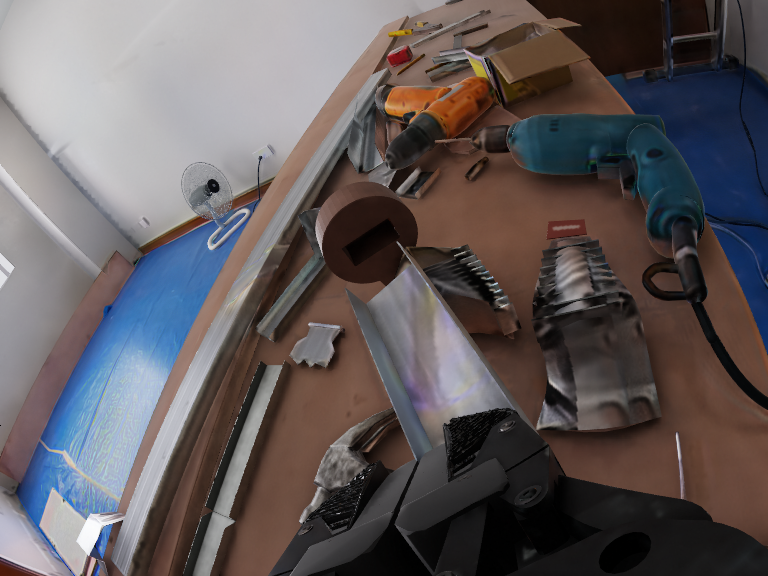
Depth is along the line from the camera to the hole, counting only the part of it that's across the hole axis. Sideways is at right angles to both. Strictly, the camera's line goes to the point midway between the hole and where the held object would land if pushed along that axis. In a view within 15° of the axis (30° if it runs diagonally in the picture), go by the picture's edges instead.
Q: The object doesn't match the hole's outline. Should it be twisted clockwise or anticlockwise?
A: clockwise
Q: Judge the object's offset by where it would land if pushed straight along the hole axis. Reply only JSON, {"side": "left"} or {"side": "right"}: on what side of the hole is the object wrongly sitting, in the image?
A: {"side": "left"}
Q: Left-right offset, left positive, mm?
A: 5.3 mm
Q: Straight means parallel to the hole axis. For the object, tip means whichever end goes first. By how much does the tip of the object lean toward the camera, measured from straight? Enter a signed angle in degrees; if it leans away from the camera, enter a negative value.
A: -2°
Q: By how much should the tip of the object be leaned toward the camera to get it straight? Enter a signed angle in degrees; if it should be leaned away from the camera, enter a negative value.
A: 2°
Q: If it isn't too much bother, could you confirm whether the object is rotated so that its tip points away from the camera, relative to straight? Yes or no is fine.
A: Yes
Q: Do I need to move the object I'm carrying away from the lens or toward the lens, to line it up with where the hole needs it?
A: I need to move it away from the lens.
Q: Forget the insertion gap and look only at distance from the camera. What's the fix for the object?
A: Move it away from the camera.
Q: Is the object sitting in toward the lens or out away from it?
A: in
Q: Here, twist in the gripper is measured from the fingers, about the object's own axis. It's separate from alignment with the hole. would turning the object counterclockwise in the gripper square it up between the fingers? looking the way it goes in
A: no
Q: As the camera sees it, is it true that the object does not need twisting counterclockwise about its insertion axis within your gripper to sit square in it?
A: Yes
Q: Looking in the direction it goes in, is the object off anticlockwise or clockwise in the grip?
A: anticlockwise
